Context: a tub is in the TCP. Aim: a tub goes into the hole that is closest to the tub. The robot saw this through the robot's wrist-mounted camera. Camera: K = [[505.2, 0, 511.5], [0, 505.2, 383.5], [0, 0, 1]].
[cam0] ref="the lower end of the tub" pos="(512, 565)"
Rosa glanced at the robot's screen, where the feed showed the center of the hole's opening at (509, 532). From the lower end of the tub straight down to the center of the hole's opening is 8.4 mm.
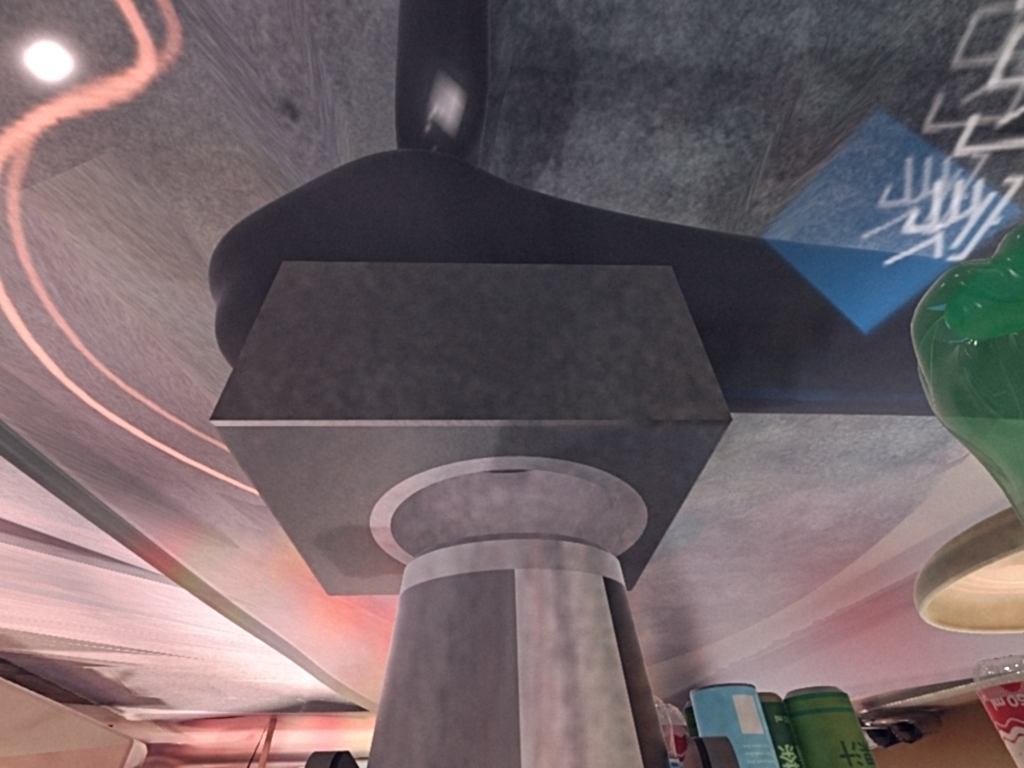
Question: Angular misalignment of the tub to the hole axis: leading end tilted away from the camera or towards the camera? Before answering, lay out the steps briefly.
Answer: Leading end at (512, 565)
30 mm back along its center line: (516, 710)
If it were straight, that would be at (516, 708)
The difference has a component of 3.0 px away from the camera
At about 0.86 px/mm, that's 3.0 / 0.86 = 3.5 mm
Its back end leans asin(3.5 / 30) = 7° that way, so its leading end points towards the camera
Answer: towards
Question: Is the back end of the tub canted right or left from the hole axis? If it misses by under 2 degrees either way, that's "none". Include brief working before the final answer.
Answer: Leading end at (512, 565)
30 mm back along its center line: (516, 710)
If it were straight, that would be at (516, 708)
The difference has a component of 0.3 px right
At about 4.78 px/mm, that's 0.3 / 4.78 = 0.1 mm
Its back end leans asin(0.1 / 30) = 0° that way
Answer: none
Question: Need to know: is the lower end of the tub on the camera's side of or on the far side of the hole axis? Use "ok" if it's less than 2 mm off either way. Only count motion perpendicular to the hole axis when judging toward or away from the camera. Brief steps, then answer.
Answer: Leading end at (512, 565), hole at (509, 532)
Gap along the axis ≈ 8.4 mm
Pushed straight in, it lands at (511, 533)
Its miss has a component of 1.3 px away from the camera
Scale that way ≈ 1.73 px/mm
Offset = 1.3 / 1.73 = 0.8 mm
Answer: ok
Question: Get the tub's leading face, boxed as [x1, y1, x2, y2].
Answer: [408, 531, 616, 590]
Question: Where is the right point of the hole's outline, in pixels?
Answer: (626, 528)
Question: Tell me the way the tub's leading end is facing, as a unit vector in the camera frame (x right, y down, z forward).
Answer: [-0.03, -0.82, 0.57]
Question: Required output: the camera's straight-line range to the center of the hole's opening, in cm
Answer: 13.5 cm
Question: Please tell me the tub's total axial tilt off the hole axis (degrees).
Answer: 7
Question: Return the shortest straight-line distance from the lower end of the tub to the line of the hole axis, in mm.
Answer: 0.8
